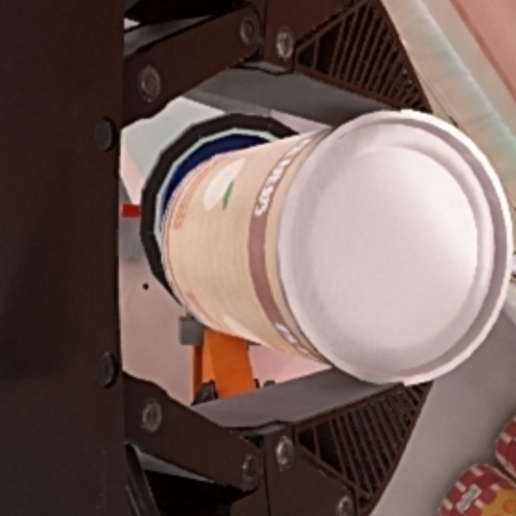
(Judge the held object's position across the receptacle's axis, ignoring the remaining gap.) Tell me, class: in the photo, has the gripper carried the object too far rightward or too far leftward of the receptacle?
It has carried it too far leftward.
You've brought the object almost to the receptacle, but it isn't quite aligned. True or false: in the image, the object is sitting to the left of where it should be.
True
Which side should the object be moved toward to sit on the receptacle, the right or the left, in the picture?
right
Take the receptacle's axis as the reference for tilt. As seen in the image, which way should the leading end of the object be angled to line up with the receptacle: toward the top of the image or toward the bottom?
top
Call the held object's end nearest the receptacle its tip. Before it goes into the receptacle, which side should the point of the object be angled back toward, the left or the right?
It should be angled back toward the right.
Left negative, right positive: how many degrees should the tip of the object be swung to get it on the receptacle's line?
9°
